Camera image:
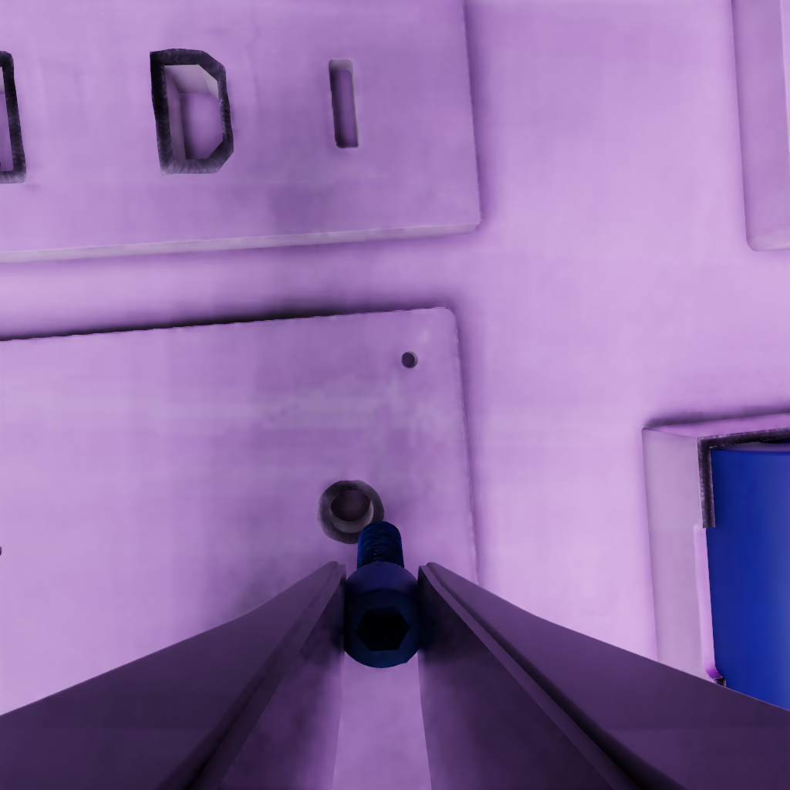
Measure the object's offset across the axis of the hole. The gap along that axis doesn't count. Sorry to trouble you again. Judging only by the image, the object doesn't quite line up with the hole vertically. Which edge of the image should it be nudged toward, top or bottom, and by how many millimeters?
Top, 3.7 mm

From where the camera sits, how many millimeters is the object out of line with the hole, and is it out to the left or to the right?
5.0 mm, to the right

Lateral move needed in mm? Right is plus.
-5.0 mm

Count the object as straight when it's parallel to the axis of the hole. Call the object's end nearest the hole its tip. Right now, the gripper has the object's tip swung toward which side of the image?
Right

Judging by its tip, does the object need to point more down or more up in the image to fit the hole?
down

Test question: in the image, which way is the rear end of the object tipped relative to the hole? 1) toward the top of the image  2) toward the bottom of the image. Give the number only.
2

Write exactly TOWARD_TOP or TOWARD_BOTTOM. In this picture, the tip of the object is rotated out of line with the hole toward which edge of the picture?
TOWARD_TOP
